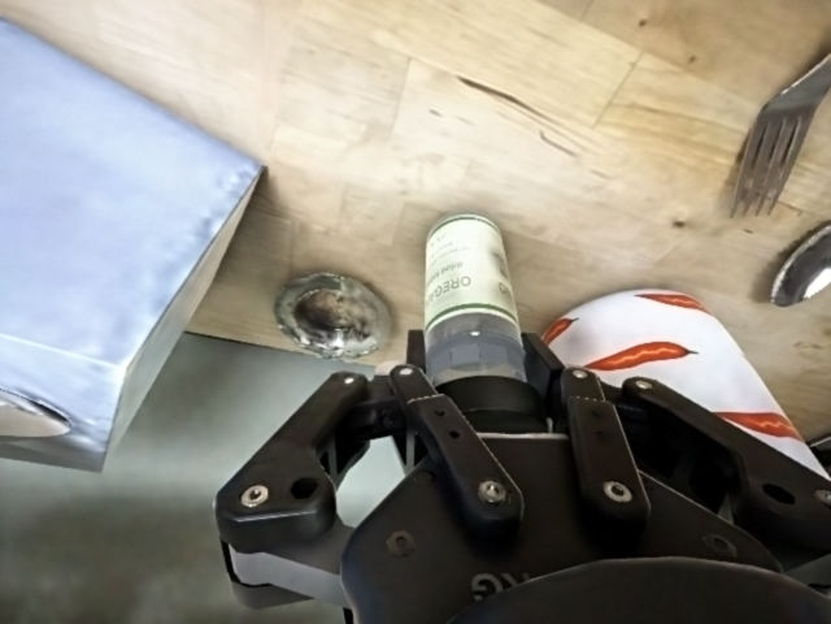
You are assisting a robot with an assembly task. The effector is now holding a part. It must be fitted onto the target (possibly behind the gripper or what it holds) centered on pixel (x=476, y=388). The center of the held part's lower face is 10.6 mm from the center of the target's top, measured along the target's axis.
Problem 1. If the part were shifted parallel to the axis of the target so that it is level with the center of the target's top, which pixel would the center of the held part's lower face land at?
[476, 384]
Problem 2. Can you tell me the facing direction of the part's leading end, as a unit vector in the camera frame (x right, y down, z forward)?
[0.00, -0.75, 0.66]
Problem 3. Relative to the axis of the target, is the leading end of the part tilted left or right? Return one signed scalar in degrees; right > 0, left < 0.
-1
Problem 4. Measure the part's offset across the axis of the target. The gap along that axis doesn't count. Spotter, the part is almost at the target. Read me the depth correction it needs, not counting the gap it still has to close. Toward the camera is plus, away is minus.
-3 mm
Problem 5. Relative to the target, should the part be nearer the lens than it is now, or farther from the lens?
Farther
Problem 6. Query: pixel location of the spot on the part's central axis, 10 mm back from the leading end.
[482, 430]
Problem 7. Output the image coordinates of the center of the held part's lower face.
[479, 407]
